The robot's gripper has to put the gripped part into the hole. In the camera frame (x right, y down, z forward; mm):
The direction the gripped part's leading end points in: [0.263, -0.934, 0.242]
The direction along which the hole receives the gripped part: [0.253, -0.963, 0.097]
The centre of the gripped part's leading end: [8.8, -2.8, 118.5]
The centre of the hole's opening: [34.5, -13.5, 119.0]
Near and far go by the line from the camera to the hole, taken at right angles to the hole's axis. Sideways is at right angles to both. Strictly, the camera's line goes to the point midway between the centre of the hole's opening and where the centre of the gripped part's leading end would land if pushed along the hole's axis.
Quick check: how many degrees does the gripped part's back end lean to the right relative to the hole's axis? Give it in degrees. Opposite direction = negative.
0

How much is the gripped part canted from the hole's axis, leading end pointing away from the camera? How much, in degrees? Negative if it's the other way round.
9

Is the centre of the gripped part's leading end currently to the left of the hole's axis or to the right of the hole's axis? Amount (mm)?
Left, 22.0 mm
